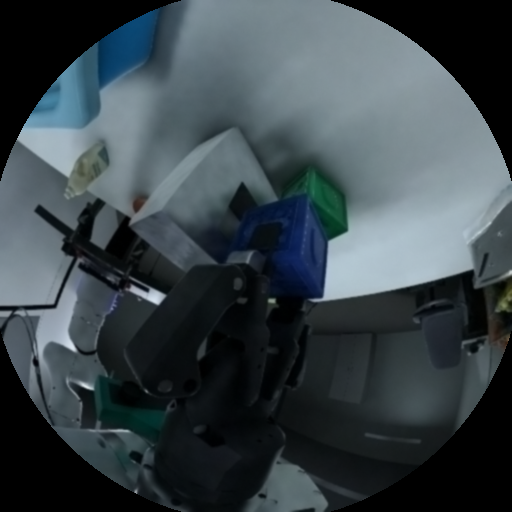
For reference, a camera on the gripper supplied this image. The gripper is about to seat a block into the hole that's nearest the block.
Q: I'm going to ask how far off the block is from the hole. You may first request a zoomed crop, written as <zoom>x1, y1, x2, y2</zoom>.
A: <zoom>140, 160, 400, 420</zoom>
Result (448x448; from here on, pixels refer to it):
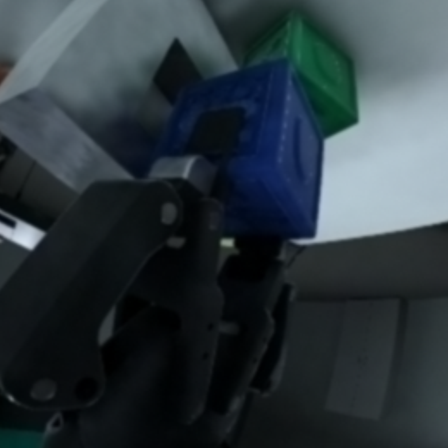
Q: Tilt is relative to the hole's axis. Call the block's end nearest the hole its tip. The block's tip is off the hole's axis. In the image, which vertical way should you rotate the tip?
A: Up
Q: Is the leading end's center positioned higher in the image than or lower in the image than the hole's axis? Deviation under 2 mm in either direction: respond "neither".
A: Lower
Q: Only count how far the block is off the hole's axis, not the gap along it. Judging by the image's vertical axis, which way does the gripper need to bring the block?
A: Up
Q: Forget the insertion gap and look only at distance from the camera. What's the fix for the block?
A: Move it away from the camera.
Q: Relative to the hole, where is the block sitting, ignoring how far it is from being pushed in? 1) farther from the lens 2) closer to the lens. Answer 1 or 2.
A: 2
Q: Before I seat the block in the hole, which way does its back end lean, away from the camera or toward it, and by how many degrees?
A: Toward the camera, by 4.0 degrees.
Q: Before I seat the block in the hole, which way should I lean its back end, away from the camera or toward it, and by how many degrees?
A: Away from the camera, by 4.0 degrees.
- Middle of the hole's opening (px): (186, 110)
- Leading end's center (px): (195, 165)
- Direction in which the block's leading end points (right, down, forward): [-0.81, 0.09, 0.58]
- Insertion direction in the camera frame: [-0.85, 0.03, 0.52]
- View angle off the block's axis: 53.7°
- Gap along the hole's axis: 7.0 mm
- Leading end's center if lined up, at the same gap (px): (198, 108)
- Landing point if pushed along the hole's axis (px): (183, 165)
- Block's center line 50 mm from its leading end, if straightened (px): (301, 161)
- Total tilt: 5.6°
